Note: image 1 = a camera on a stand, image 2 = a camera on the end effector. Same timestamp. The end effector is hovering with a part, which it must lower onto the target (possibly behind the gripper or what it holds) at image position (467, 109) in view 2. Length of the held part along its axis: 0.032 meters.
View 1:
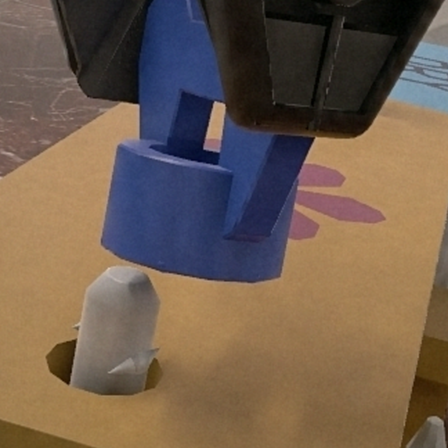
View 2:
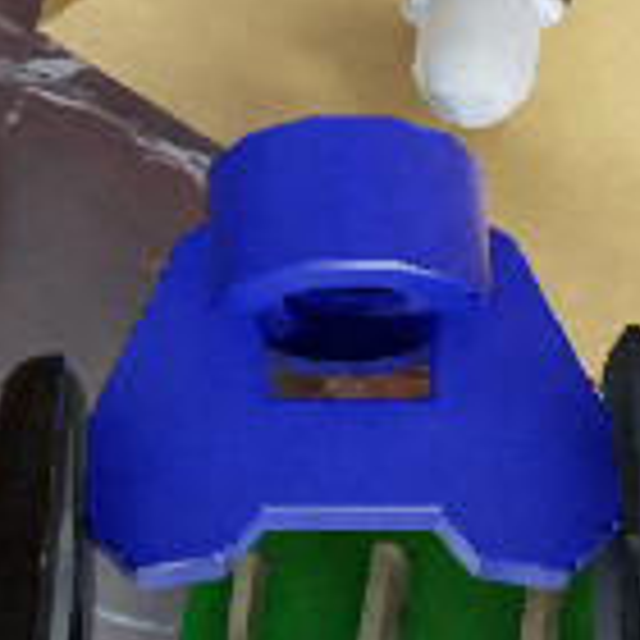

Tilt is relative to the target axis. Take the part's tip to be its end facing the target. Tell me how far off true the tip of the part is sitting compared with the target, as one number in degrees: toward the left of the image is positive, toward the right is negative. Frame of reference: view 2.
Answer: 10°
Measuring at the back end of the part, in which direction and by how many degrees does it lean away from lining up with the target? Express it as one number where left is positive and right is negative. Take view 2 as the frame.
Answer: -10°
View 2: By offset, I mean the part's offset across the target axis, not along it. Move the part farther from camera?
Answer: No
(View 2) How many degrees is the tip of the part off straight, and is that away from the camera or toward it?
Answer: 4°, toward the camera
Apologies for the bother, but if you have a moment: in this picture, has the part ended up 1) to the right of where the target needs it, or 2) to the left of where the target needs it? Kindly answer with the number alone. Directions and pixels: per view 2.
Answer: 2
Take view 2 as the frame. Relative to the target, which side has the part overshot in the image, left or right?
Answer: Left
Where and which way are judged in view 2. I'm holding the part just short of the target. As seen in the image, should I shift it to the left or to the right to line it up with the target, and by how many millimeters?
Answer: To the right, 8.4 mm
